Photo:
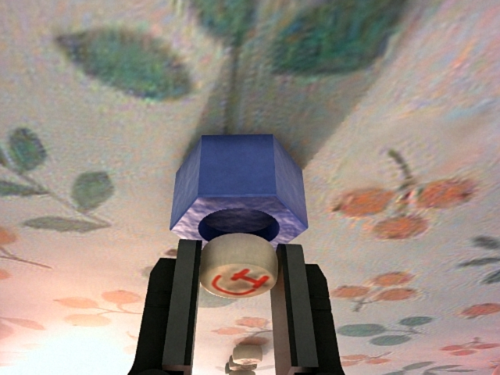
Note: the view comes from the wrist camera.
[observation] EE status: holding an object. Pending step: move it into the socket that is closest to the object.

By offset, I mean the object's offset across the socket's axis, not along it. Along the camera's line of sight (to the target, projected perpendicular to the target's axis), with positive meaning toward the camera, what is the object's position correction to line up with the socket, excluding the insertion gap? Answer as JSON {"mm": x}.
{"mm": 4}
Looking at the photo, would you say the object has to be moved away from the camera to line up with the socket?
No
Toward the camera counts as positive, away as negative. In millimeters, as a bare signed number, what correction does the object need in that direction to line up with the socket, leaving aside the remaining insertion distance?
4
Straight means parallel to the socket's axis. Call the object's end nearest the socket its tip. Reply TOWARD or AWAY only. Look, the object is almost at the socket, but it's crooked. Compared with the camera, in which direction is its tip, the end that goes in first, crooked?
AWAY
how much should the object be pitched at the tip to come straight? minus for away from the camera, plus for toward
+6°
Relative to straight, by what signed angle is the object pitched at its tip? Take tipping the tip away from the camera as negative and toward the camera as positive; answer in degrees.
-6°
